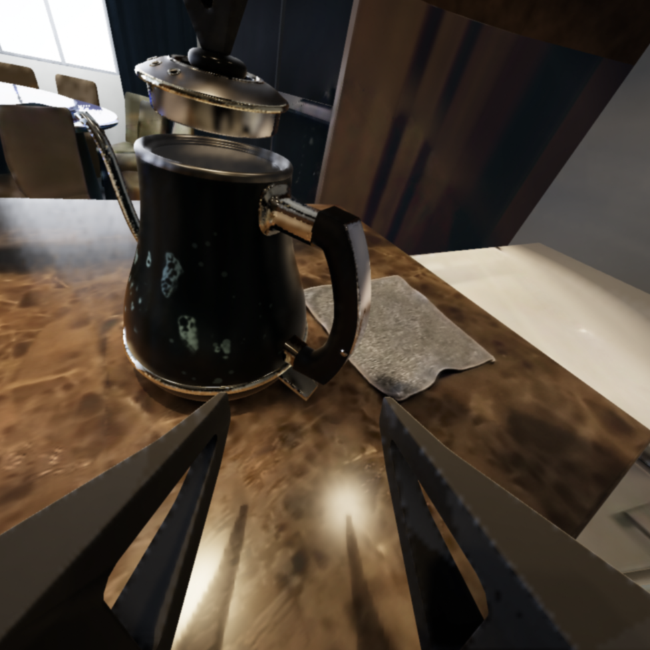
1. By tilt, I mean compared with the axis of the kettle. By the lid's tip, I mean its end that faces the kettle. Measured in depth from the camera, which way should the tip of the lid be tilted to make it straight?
Toward the camera
